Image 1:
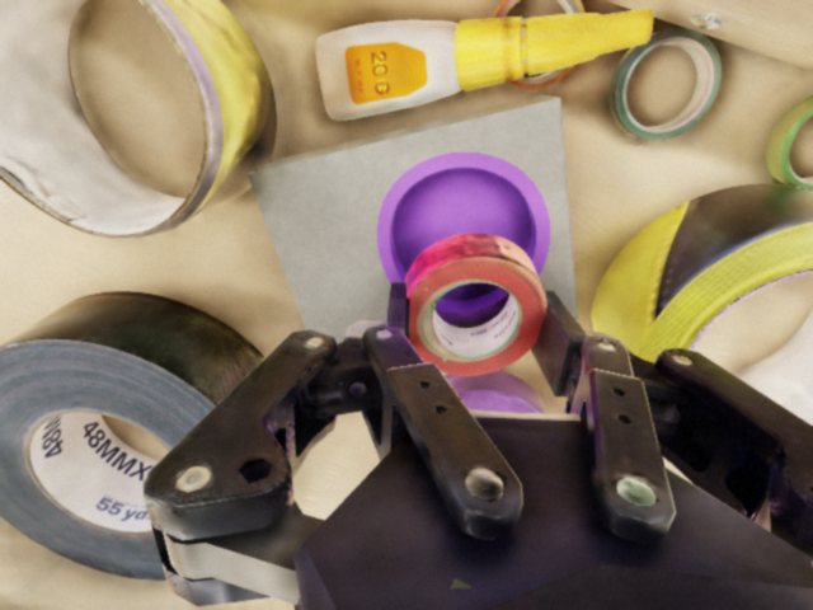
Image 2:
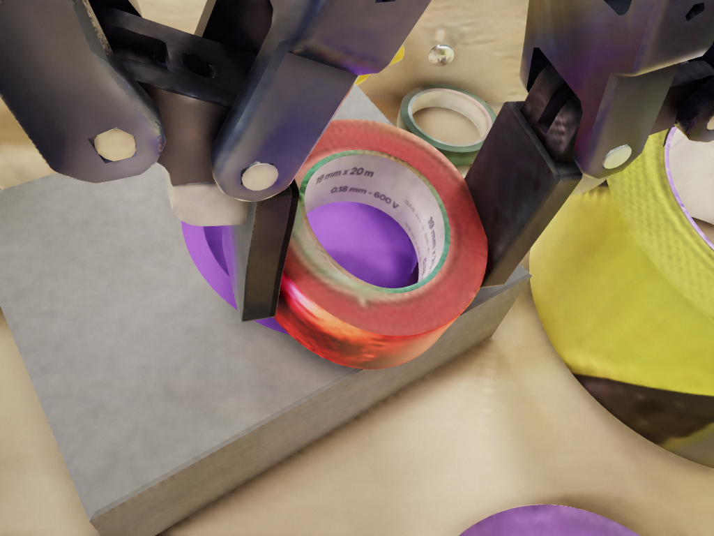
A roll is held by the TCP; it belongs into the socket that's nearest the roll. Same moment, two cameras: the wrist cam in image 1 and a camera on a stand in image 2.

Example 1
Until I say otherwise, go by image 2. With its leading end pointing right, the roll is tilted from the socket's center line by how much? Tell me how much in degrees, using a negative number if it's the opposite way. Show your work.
Leading end at [356, 260]
10 mm back along its center line: [368, 238]
If it were straight, that would be at [363, 233]
The difference has a component of 6.1 px right
At about 4.64 px/mm, that's 6.1 / 4.64 = 1.3 mm
Its back end leans asin(1.3 / 10) = 7° that way, so its leading end points left
=> -7

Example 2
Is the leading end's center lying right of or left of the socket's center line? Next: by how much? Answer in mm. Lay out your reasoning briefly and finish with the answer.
Leading end at [356, 260], socket at [314, 220]
Gap along the axis ≈ 5.3 mm
Pushed straight in, it lands at [353, 273]
Its miss has a component of 48.2 px right
Scale that way ≈ 4.14 px/mm
Offset = 48.2 / 4.14 = 11.6 mm
=> 11.6 mm right

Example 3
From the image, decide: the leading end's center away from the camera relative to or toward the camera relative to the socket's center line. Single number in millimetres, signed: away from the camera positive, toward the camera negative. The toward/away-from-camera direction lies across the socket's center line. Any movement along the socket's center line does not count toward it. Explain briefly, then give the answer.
Image 2: leading end at [356, 260], socket at [314, 220]
Image 1: leading end at [469, 294], socket at [460, 245]
Let g be the gap along the axis, d the offset away from image 2's camera, and s the offset to the right in image 2
s ≈ 11.7 mm
In image 2 it looks -7.6 mm out along the axis: 0.64 g + 0.77 d - 0.05 s = -7.6
In image 1 it looks 18.7 mm out along the axis: 0.33 g - 0.76 d + 0.56 s = 18.7
Solving: g = 5.4 mm, d = -13.6 mm
=> -13.6

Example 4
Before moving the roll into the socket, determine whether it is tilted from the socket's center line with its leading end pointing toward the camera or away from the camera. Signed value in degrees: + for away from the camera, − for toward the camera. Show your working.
Leading end at [356, 260]
10 mm back along its center line: [368, 238]
If it were straight, that would be at [363, 233]
The difference has a component of 3.7 px toward the camera
At about 3.6 px/mm, that's 3.7 / 3.6 = 1.0 mm
Its back end leans asin(1.0 / 10) = 6° that way, so its leading end points away from the camera
=> 6

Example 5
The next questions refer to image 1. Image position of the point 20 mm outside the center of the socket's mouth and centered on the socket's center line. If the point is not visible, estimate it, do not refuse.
[462, 265]

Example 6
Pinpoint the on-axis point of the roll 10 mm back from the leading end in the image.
[472, 310]

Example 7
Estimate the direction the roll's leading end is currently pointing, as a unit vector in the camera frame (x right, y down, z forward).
[0.00, -0.58, 0.81]

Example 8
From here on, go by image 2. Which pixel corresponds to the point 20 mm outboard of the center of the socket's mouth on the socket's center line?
[322, 163]

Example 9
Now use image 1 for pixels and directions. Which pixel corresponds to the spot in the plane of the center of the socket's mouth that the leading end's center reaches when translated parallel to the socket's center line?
[468, 288]

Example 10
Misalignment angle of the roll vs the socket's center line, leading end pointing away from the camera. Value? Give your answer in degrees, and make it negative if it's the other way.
-9
